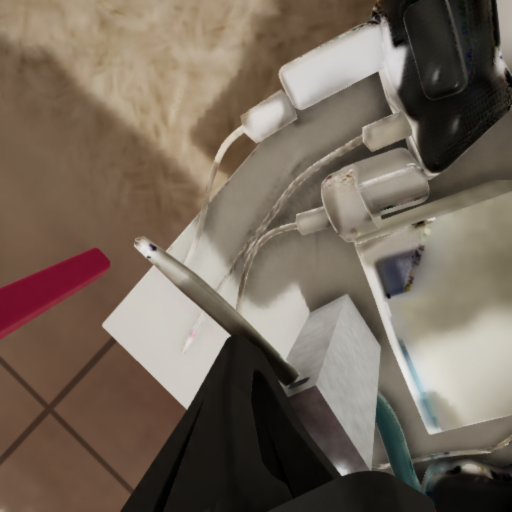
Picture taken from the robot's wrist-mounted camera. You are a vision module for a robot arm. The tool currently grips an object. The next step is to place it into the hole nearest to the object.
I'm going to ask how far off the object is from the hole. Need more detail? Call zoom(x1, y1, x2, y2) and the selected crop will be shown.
zoom(210, 290, 330, 410)
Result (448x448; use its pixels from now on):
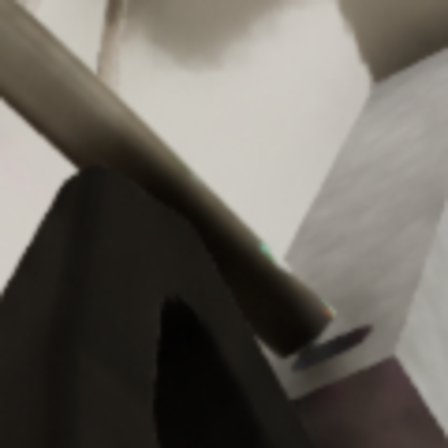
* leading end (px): [314, 341]
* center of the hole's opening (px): [331, 348]
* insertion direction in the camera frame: [0.54, 0.84, 0.03]
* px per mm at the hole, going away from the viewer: 3.5
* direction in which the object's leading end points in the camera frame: [0.73, 0.68, 0.05]
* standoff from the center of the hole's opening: 0 mm
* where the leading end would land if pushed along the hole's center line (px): [314, 342]
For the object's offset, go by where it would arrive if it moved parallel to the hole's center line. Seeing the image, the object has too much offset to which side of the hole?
The left
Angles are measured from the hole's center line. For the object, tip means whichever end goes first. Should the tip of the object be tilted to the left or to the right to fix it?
The tip should be tilted to the left.
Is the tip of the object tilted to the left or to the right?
The tip is tilted to the right.
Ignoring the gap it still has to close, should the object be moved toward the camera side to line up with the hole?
Yes
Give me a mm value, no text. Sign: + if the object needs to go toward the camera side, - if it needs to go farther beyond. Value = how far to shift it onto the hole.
4
